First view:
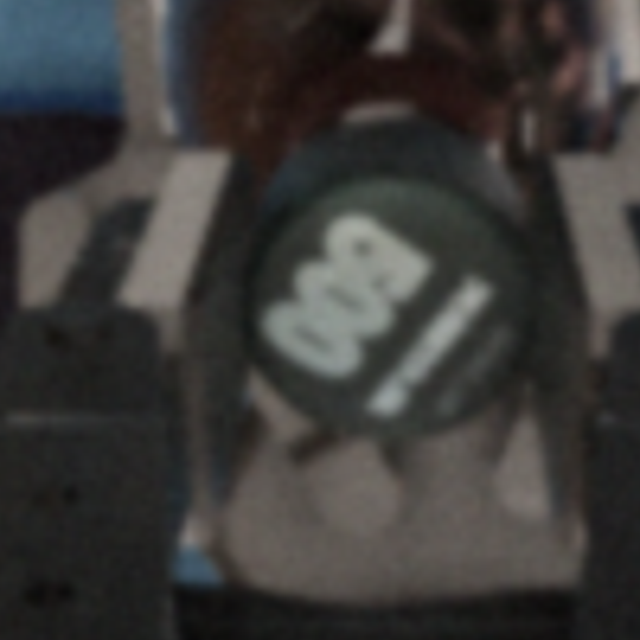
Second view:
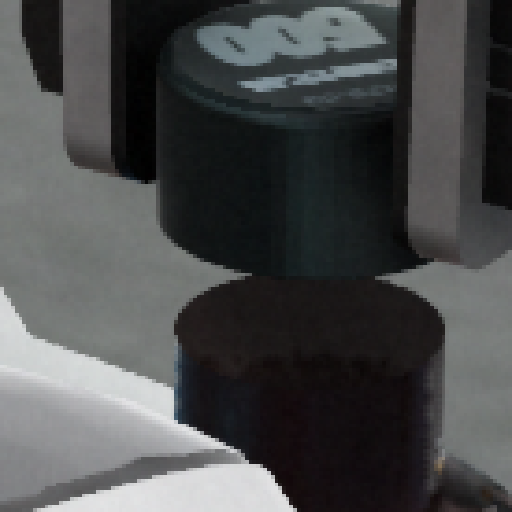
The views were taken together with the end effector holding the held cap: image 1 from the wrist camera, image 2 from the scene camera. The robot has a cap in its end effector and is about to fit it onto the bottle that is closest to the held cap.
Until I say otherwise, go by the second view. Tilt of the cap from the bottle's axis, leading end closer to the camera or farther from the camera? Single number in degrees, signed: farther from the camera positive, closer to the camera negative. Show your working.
If it were straight, the cap would be seen about 65° from end-on
It's seen about 66° from end-on
Its back end leans 66 - 65 = 1° farther from the camera, so its leading end points closer to the camera
=> -1
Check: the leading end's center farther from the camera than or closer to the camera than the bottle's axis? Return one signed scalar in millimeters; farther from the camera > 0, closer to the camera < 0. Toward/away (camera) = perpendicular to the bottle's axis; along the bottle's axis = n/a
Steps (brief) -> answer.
The second view: leading end at [315, 217], bottle at [309, 327]
The first view: leading end at [391, 247], bottle at [391, 209]
Let g be the gap along the axis, d the offset away from the second view's camera, and s the offset to the right in the second view
s ≈ 0.4 mm
In the second view it looks 9.8 mm out along the axis: 0.9 g + 0.44 d = 9.8
In the first view it looks 3.8 mm out along the axis: 0.41 g - 0.78 d - 0.47 s = 3.8
Solving: g = 10.7 mm, d = 0.5 mm
=> +0.5
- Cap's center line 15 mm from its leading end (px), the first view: [390, 313]
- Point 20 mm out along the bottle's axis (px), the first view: [391, 294]
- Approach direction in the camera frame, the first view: [0.01, -0.25, 0.97]
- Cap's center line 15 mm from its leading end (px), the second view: [318, 60]
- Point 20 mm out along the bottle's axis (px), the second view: [312, 123]
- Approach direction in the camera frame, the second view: [-0.01, 0.90, 0.44]
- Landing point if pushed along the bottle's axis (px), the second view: [313, 325]
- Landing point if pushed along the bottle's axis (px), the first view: [392, 204]
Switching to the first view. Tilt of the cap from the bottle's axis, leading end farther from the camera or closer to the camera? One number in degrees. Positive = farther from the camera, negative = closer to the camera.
+1
